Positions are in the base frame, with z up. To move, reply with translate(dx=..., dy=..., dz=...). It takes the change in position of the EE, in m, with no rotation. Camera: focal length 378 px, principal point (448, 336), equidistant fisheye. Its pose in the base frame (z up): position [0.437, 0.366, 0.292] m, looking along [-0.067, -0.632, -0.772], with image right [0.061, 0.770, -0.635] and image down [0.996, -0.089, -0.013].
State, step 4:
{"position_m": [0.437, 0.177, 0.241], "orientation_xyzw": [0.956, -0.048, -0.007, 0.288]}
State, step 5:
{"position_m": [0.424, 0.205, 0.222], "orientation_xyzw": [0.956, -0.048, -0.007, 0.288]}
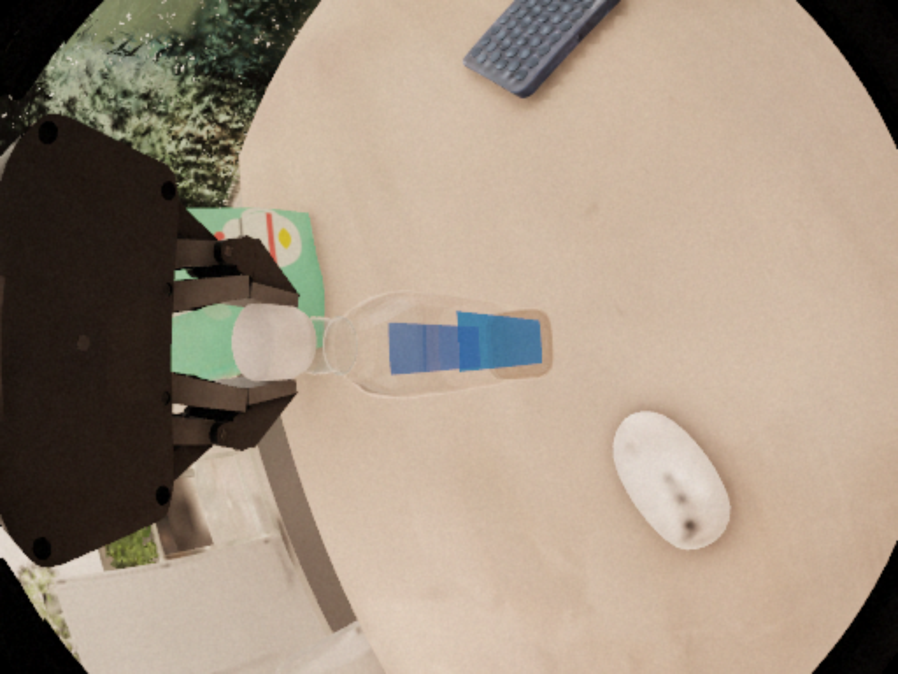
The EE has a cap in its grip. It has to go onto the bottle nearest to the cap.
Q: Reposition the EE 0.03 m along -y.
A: translate(dx=0.000, dy=-0.030, dz=0.000)

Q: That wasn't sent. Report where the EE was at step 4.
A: [0.437, 0.177, 0.241]
